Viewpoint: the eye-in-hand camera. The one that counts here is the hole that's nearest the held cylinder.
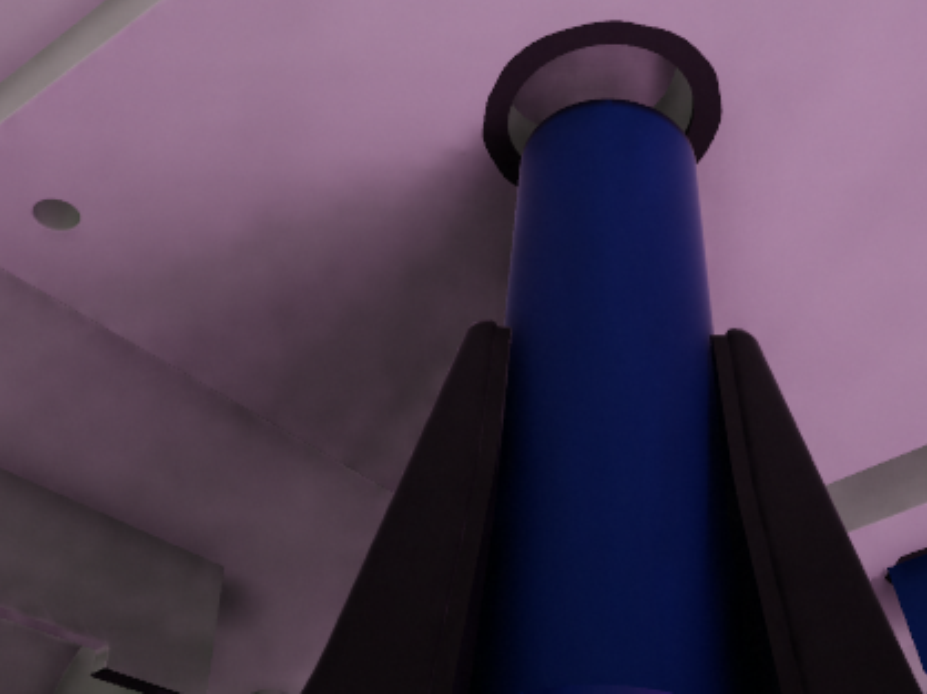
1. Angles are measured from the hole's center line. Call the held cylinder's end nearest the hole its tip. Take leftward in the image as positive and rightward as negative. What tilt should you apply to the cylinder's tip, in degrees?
8°
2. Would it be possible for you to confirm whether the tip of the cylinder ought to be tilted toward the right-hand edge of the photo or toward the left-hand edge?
It ought to be tilted toward the left-hand edge.
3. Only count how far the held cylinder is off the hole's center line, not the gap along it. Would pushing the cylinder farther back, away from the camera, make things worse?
Yes
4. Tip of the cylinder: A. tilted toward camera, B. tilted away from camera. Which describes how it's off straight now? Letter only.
B
